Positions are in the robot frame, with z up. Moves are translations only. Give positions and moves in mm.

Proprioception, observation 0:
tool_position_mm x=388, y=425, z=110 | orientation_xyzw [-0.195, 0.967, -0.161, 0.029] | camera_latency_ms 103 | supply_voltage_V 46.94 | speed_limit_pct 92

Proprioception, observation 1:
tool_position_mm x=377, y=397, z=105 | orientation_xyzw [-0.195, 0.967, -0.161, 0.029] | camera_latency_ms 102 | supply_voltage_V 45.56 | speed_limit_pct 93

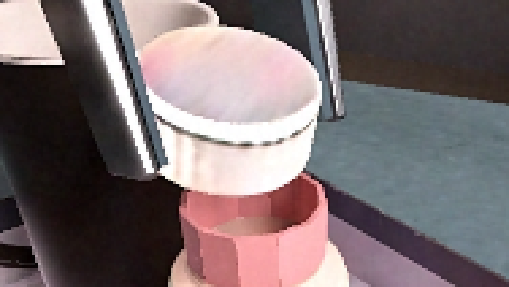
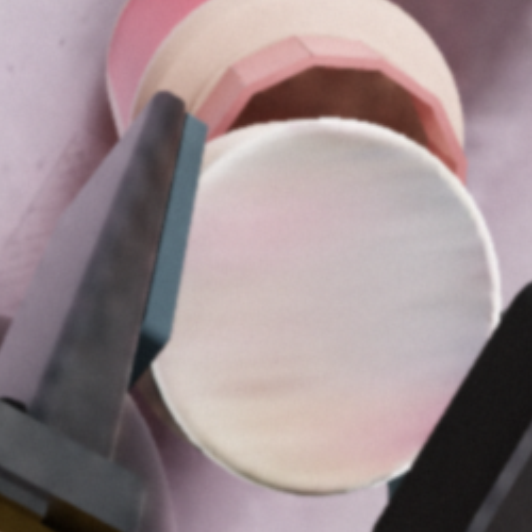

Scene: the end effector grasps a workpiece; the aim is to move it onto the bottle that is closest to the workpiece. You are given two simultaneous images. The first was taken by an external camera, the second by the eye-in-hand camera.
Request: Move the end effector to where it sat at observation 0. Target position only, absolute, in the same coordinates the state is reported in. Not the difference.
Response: x=388, y=425, z=110
